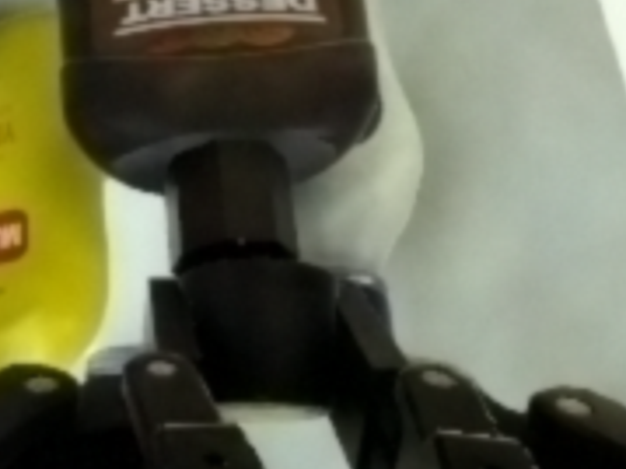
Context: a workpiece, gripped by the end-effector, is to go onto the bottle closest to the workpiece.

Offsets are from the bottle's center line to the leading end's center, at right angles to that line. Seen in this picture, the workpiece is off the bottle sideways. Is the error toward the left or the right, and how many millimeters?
Toward the right, 4 mm
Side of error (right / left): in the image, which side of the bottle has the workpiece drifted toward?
Right
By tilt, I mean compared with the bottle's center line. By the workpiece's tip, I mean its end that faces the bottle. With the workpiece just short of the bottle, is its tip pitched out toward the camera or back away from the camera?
Out toward the camera
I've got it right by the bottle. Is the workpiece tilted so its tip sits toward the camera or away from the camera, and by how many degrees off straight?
Tip toward the camera, 4°
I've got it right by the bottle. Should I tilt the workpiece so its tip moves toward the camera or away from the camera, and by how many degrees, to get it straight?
Tip away from the camera, 4°
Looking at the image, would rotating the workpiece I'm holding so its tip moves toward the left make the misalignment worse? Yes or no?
No
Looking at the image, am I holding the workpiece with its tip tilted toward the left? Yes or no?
No
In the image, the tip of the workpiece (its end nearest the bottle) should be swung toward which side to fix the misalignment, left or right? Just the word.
left
